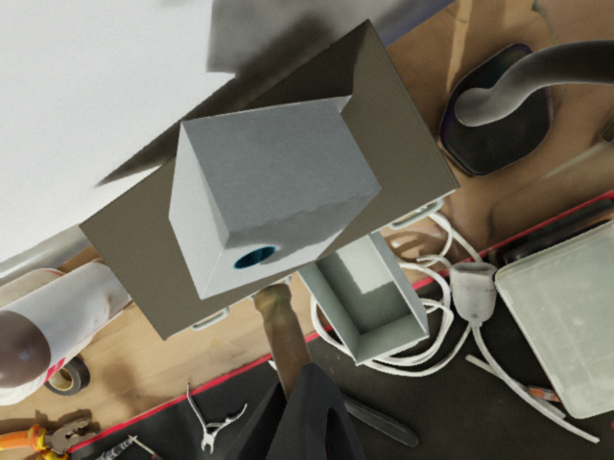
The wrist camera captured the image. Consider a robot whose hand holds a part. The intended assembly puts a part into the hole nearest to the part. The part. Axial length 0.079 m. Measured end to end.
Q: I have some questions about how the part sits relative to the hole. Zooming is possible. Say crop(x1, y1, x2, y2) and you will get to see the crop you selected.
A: crop(180, 180, 400, 400)
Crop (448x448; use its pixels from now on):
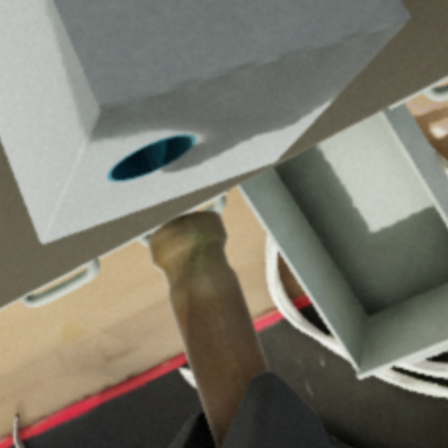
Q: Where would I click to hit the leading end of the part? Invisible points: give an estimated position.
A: (181, 224)
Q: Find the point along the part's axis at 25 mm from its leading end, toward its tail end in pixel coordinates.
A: (232, 357)
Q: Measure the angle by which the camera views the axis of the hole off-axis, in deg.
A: 75°
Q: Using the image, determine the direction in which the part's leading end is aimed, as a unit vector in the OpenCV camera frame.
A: [-0.37, -0.83, 0.41]
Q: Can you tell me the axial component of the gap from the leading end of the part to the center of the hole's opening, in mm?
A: 11 mm
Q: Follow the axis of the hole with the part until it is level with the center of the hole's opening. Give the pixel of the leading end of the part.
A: (158, 170)
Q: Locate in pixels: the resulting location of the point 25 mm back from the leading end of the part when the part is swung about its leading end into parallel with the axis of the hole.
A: (239, 356)
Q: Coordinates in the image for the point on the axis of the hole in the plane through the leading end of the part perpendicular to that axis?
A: (176, 215)
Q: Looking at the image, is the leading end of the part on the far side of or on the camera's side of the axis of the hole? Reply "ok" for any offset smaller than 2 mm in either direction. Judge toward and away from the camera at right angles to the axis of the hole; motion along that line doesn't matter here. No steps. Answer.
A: far side
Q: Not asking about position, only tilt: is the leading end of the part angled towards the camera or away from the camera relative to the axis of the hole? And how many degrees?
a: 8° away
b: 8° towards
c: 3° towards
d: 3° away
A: a
